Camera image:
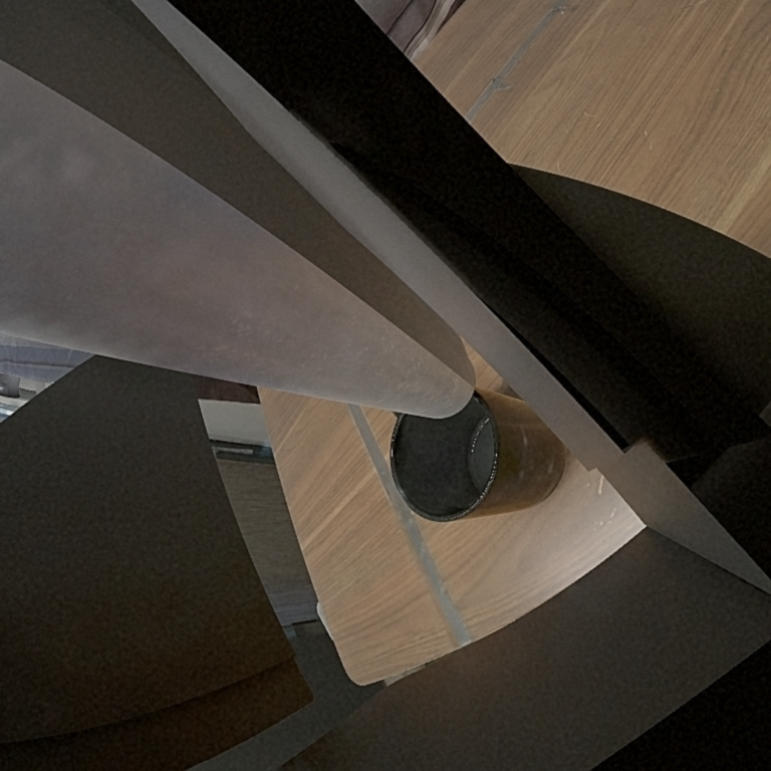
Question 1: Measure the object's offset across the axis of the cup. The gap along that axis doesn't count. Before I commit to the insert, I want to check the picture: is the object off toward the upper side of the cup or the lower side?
It's off toward the upper side in the picture.

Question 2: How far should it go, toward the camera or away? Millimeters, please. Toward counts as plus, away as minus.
-3.6 mm

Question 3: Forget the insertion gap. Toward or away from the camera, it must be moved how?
Away from the camera

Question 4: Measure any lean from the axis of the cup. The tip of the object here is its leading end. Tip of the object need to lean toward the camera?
Yes

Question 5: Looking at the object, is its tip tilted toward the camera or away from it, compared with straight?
away

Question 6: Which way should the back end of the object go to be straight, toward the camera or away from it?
Away from the camera, by 28°.
